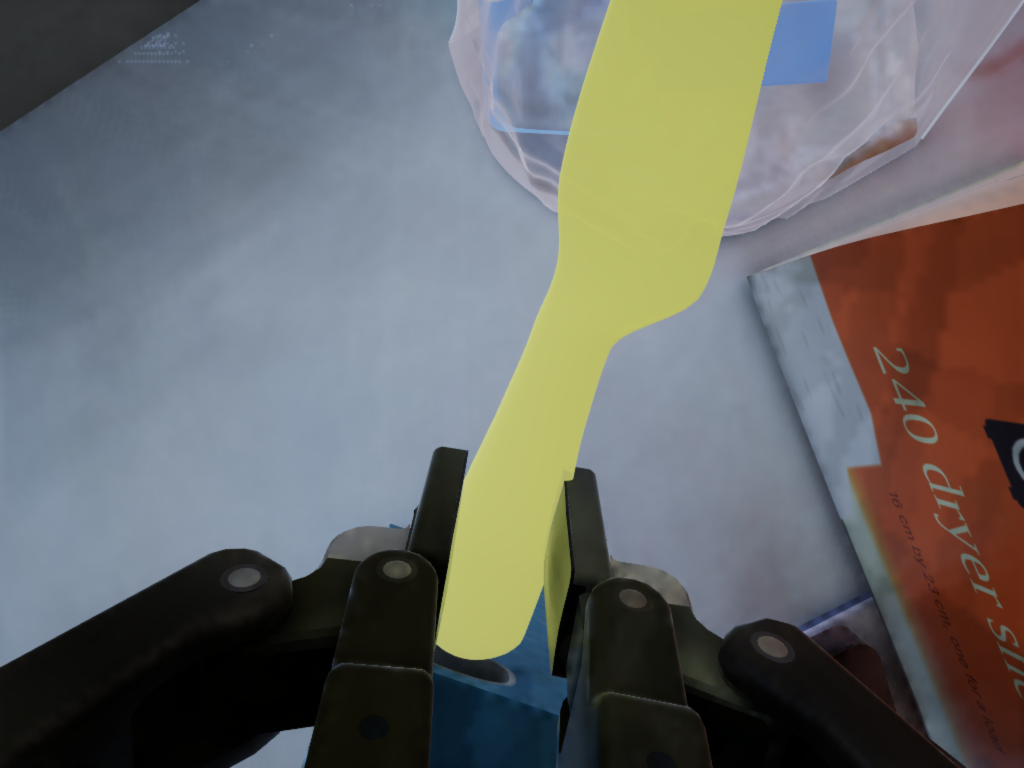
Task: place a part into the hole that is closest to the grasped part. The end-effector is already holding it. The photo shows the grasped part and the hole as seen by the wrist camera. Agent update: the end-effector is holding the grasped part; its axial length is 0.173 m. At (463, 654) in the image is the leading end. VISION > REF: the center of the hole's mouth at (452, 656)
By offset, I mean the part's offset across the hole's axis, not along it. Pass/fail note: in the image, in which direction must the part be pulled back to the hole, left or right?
Left
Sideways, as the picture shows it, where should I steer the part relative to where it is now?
Further left
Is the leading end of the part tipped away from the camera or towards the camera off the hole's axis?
Away
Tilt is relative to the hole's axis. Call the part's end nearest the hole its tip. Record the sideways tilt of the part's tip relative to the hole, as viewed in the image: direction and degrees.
Right, 2°
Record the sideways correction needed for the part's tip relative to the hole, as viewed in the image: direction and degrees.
Left, 2°
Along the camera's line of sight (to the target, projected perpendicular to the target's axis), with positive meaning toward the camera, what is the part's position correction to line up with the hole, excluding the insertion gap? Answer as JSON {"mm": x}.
{"mm": -1}
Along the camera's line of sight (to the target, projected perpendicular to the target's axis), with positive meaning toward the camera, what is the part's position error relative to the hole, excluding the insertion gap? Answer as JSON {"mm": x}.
{"mm": 1}
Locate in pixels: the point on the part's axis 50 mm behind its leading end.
(521, 498)
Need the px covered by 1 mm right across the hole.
4.3
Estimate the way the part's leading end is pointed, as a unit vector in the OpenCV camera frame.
[-0.26, 0.81, 0.52]
